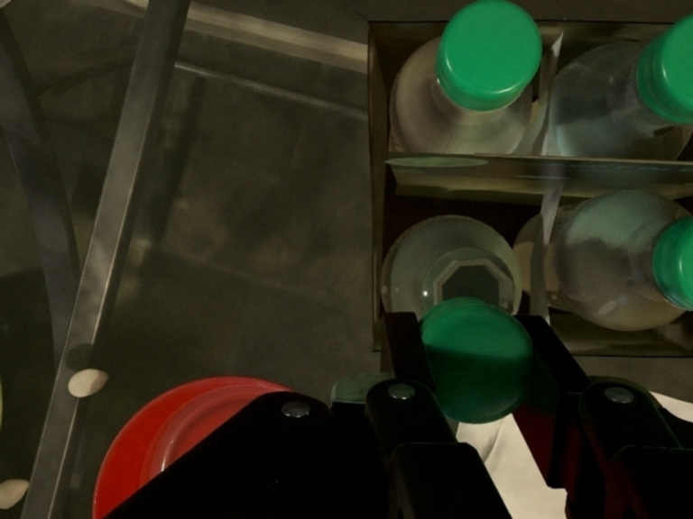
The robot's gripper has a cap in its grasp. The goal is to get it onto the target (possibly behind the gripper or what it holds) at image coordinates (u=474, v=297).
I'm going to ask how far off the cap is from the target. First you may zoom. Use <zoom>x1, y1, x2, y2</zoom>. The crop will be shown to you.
<zoom>280, 190, 590, 500</zoom>
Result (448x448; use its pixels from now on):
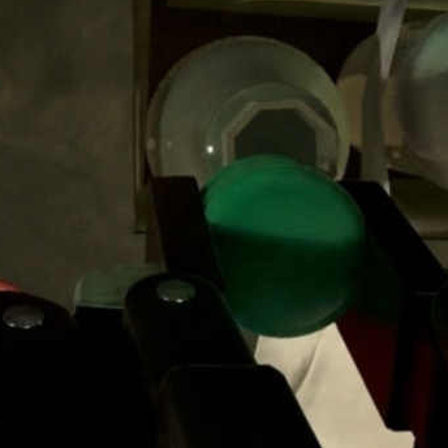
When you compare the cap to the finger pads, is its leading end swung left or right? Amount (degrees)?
Right, 1°
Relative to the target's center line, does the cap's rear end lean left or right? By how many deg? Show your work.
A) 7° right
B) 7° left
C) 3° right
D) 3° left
Leading end at (265, 233)
10 mm back along its center line: (277, 245)
If it were straight, that would be at (273, 242)
The difference has a component of 4.1 px right
At about 6.72 px/mm, that's 4.1 / 6.72 = 0.6 mm
Its rear end leans asin(0.6 / 10) = 3° that way, so its leading end points left
So: C
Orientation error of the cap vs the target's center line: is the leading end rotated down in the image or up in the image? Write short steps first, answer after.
Leading end at (265, 233)
10 mm back along its center line: (277, 245)
If it were straight, that would be at (273, 242)
The difference has a component of 3.0 px down in the image
At about 6.66 px/mm, that's 3.0 / 6.66 = 0.5 mm
Its rear end leans asin(0.5 / 10) = 3° that way, so its leading end points up in the image
So: Up
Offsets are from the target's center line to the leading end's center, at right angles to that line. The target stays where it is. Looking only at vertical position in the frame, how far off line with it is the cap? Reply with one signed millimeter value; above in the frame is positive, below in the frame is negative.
-11.4 mm
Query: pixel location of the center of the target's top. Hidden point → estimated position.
(281, 155)
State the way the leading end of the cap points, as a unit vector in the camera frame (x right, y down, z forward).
[-0.01, -0.06, 1.00]
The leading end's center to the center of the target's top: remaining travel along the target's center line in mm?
Hard to tell from nearly end-on: probably 2 to 21 mm. A side view would help.
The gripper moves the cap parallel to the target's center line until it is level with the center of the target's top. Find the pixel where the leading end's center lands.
(254, 219)
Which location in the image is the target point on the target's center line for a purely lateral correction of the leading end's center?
(295, 162)
